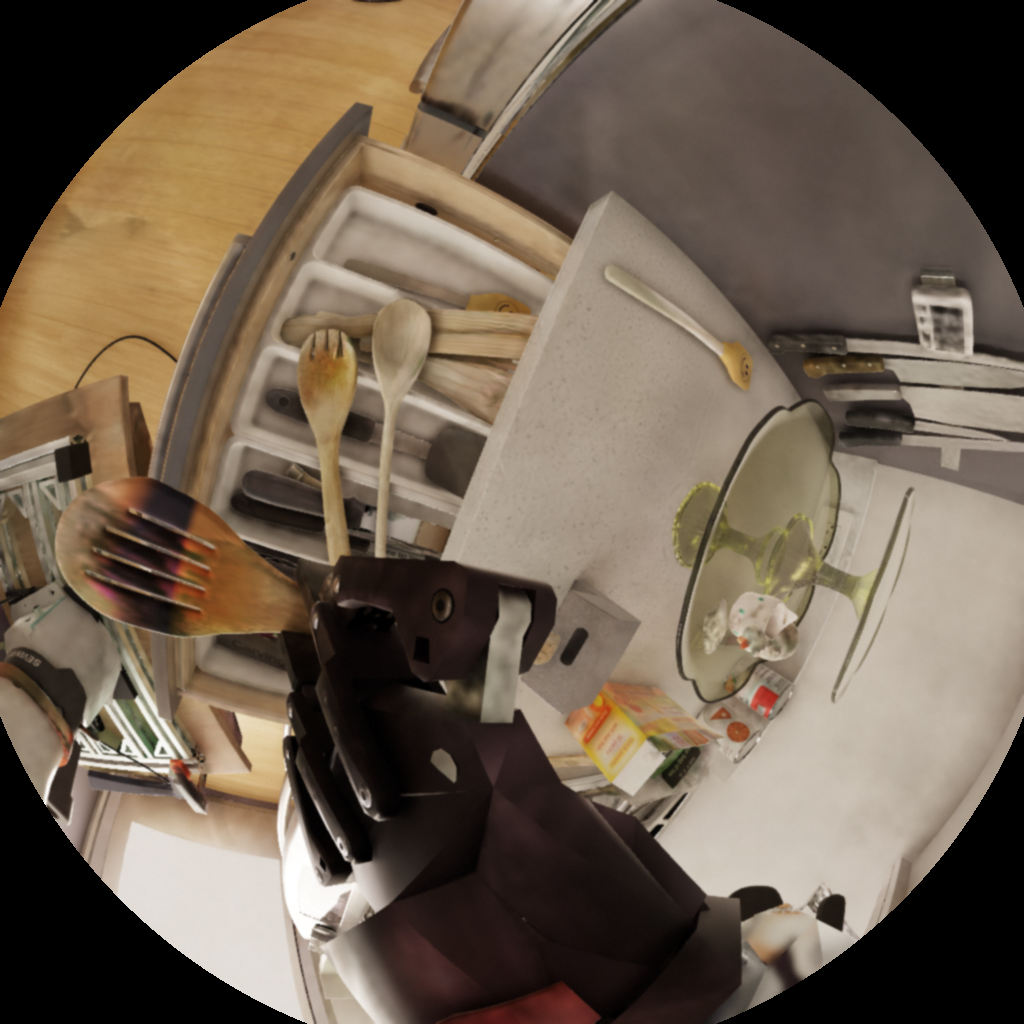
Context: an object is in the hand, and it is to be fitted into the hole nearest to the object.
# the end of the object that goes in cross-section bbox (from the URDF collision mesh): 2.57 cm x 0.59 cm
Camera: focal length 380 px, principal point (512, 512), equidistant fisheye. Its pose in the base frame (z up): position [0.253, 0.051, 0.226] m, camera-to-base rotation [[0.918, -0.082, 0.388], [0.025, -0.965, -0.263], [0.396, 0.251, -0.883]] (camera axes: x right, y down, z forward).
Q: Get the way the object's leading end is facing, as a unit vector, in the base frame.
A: [0.86, -0.46, -0.23]
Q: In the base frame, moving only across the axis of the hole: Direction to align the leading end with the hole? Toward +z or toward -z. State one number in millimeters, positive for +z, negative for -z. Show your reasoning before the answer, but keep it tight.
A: Move toward the bottom of the picture ≈ -1.1 mm, along [-0.21, -0.81, 0.55]
Move further from the camera ≈ -7.7 mm, along [-0.54, -0.38, -0.76]
z: -1.1 × 0.55 + -7.7 × -0.76 = 5.2 mm
So: 5.2
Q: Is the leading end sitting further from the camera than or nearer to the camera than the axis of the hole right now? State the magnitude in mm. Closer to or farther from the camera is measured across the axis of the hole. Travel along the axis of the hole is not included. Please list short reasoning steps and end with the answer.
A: Leading end at (554, 649), hole at (573, 646)
Gap along the axis ≈ 14.7 mm
Pushed straight in, it lands at (564, 648)
Its miss has a component of 9.3 px further from the camera
Scale that way ≈ 1.2 px/mm
Offset = 9.3 / 1.2 = 7.8 mm
So: further, 7.8 mm
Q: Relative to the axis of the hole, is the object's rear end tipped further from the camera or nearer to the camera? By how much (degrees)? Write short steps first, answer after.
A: If it were straight, the object would be seen about 31° from end-on
It's seen about 37° from end-on
Its rear end leans 37 - 31 = 6° further from the camera, so its leading end points nearer to the camera
So: further, 6 degrees
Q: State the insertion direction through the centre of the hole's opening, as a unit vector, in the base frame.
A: [0.82, -0.45, -0.36]
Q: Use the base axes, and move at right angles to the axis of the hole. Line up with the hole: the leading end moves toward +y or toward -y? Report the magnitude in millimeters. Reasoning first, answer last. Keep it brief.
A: Move toward the bottom of the picture ≈ -1.1 mm, along [-0.21, -0.81, 0.55]
Move further from the camera ≈ -7.7 mm, along [-0.54, -0.38, -0.76]
y: -1.1 × -0.81 + -7.7 × -0.38 = 3.8 mm
So: +y, 3.8 mm
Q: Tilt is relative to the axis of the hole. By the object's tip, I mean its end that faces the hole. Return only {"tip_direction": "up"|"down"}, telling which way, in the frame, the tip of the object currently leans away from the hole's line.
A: {"tip_direction": "down"}
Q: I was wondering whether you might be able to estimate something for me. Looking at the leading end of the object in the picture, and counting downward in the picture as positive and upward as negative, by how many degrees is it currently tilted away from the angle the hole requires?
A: +4°
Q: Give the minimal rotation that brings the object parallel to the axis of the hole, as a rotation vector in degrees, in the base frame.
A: [3, 7, 0]
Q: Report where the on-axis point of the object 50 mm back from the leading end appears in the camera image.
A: (504, 644)
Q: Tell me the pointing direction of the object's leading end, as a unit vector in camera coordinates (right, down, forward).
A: [0.68, 0.32, 0.66]
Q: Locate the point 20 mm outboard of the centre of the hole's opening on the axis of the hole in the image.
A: (560, 647)
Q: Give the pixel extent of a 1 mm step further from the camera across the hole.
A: 1.2
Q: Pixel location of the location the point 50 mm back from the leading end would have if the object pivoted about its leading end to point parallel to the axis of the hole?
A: (511, 650)
